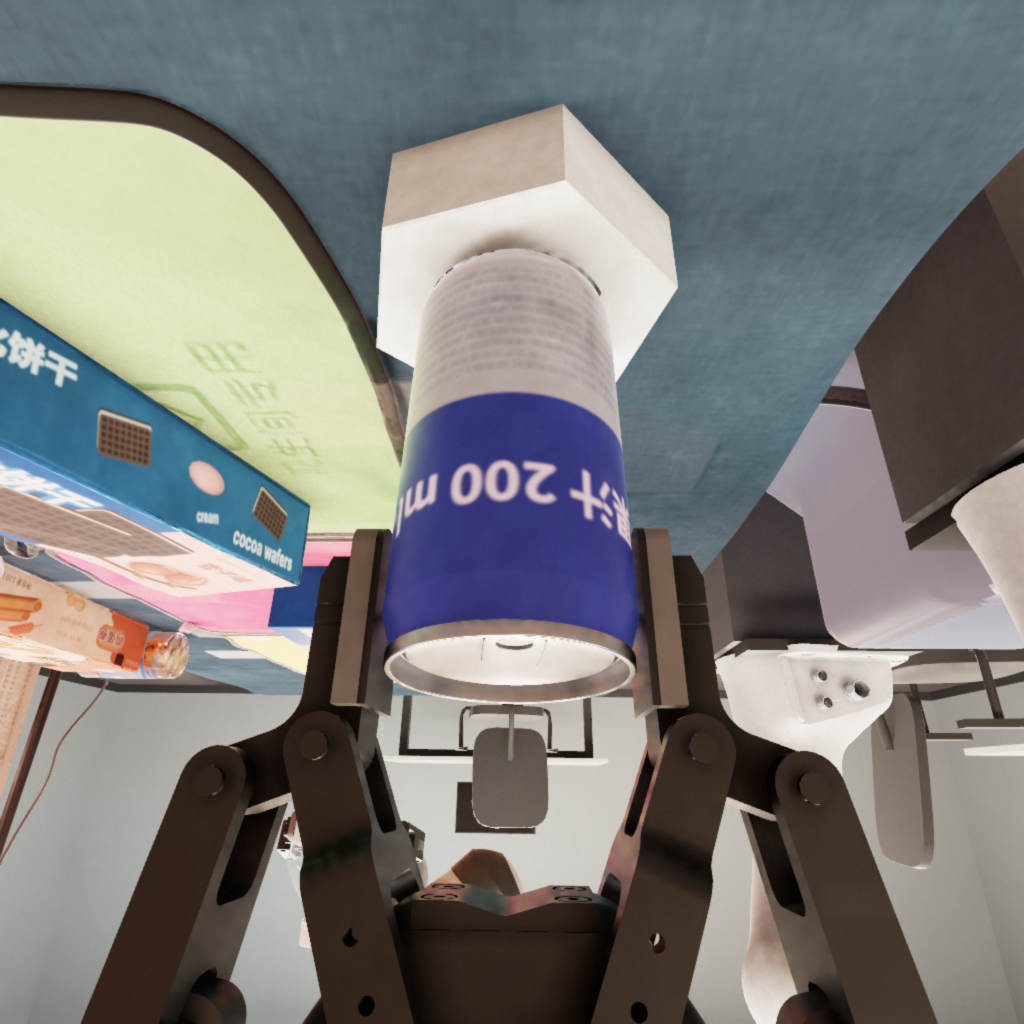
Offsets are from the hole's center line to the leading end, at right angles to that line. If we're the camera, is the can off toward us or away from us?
toward us
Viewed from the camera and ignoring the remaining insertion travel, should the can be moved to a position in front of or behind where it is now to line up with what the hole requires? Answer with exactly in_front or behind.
behind
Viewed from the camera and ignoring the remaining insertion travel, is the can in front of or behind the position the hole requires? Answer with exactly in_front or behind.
in_front
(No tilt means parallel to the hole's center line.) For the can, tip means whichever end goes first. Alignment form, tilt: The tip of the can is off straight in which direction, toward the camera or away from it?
The tip is off straight by 6° away from the camera.
